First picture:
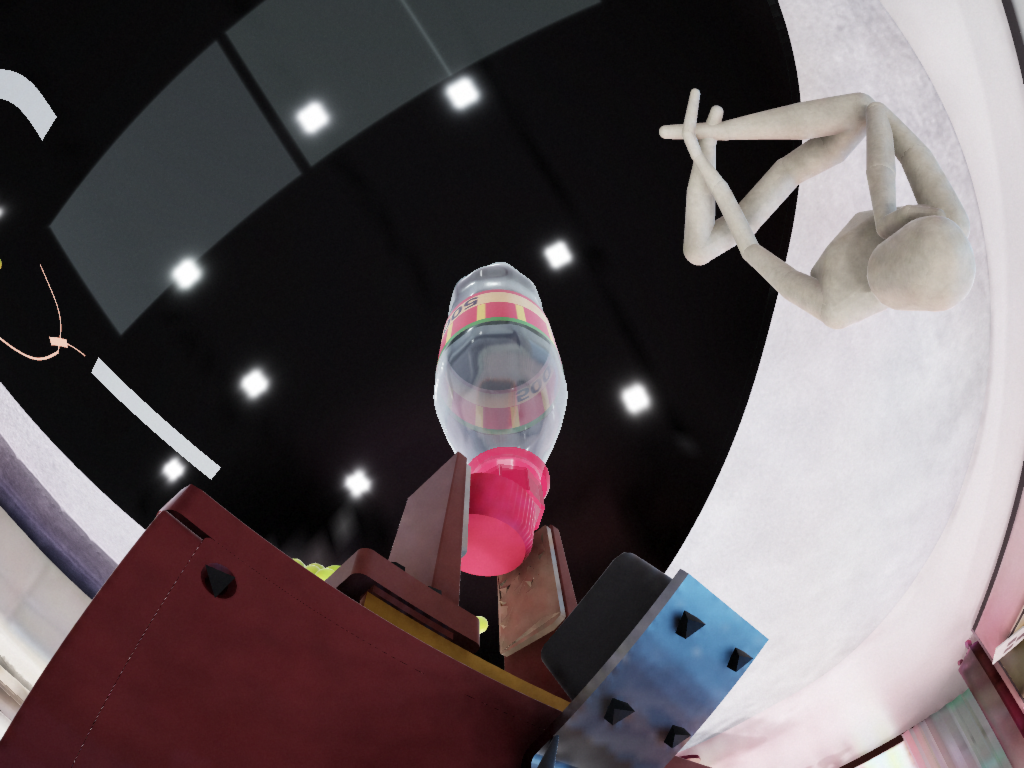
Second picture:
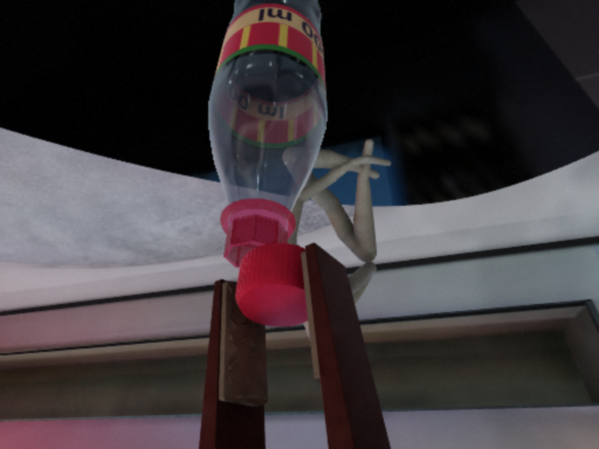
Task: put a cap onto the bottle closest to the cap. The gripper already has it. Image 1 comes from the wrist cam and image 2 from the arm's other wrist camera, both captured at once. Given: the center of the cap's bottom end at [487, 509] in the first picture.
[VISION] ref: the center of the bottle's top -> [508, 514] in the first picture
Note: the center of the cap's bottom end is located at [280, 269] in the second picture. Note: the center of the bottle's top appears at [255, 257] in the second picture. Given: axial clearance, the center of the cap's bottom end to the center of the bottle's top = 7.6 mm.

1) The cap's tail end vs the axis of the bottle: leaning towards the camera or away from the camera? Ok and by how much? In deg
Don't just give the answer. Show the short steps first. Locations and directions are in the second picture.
Leading end at [280, 269]
10 mm back along its center line: [279, 292]
If it were straight, that would be at [279, 294]
The difference has a component of 1.9 px towards the camera
At about 1.15 px/mm, that's 1.9 / 1.15 = 1.7 mm
Its tail end leans asin(1.7 / 10) = 10° that way, so its leading end points away from the camera
Answer: towards, 10 deg

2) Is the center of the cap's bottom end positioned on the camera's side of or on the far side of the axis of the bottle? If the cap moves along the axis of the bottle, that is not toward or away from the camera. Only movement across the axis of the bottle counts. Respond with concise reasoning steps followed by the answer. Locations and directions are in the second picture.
The second picture: leading end at [280, 269], bottle at [255, 257]
The first picture: leading end at [487, 509], bottle at [508, 514]
Let g be the gap along the axis, d the offset away from the second picture's camera, and s the offset to the right in the second picture
s ≈ 10.1 mm
In the second picture it looks 3.8 mm out along the axis: 0.87 g + 0.49 d - 0.02 s = 3.8
In the first picture it looks -6.3 mm across the axis (right is positive): 1.0 d - 0.07 s = -6.3
Solving: g = 7.8 mm, d = -5.6 mm
Answer: camera's side

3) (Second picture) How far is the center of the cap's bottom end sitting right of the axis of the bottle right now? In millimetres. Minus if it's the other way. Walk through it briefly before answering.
Leading end at [280, 269], bottle at [255, 257]
Gap along the axis ≈ 7.6 mm
Pushed straight on, it lands at [281, 252]
Its miss has a component of 25.9 px right
Scale that way ≈ 2.56 px/mm
Offset = 25.9 / 2.56 = 10.1 mm
Answer: 10.1
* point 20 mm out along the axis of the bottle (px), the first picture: [510, 558]
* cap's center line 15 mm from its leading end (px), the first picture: [479, 544]
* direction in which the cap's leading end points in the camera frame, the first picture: [0.12, -0.49, 0.86]
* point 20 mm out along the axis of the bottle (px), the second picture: [250, 305]
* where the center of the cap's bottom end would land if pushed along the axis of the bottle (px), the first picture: [487, 494]

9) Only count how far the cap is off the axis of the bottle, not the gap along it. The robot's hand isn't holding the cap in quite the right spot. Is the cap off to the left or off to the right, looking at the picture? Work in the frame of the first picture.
It's off to the left.
